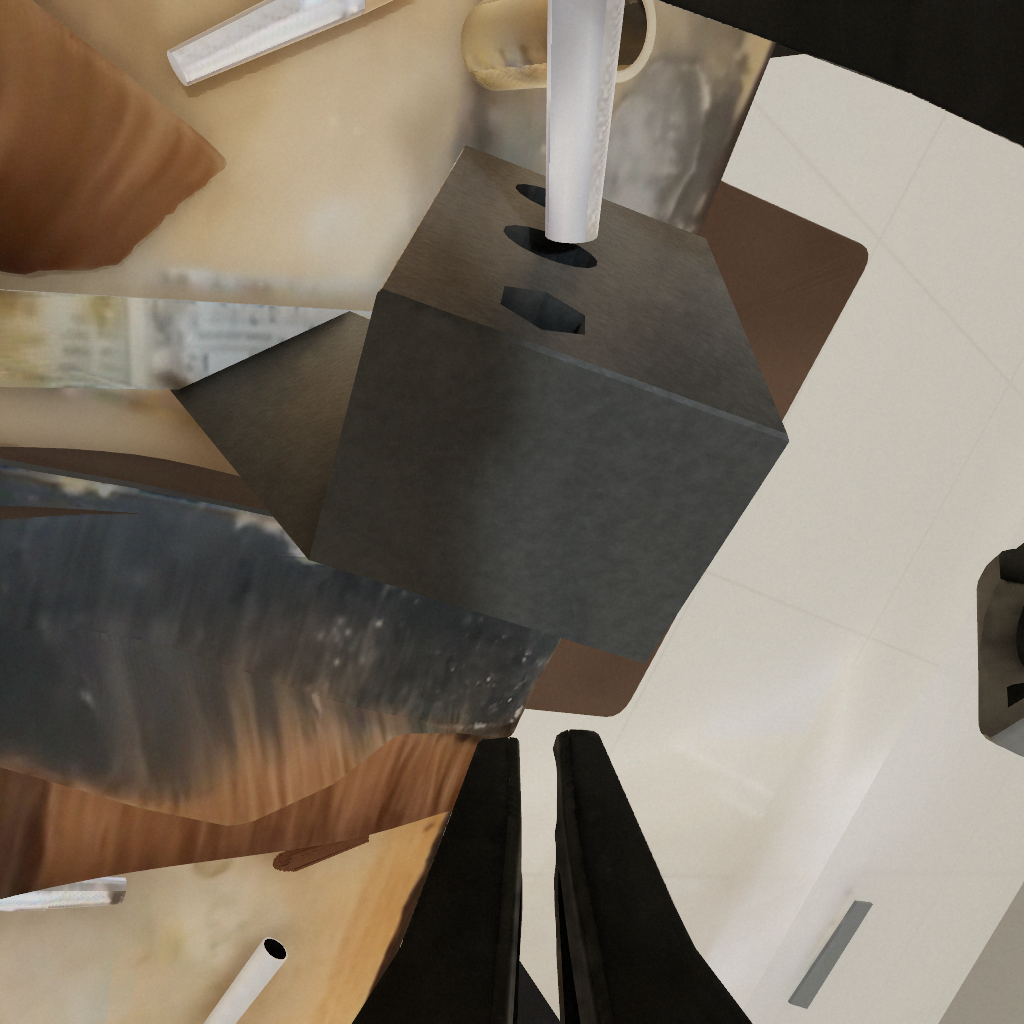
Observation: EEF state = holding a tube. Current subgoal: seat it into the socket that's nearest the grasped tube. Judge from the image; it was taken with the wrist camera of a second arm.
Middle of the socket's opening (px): (551, 246)
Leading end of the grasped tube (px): (571, 236)
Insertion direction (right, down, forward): [-0.33, 0.76, 0.56]
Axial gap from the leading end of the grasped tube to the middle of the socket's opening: 2 mm
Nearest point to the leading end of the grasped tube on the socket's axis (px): (557, 228)
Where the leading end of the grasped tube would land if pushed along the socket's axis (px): (564, 254)
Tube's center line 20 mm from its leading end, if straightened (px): (639, 60)
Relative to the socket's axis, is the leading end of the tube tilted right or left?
Right
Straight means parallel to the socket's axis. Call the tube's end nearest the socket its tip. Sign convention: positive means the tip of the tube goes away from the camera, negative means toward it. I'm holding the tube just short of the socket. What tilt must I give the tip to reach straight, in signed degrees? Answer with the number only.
-11
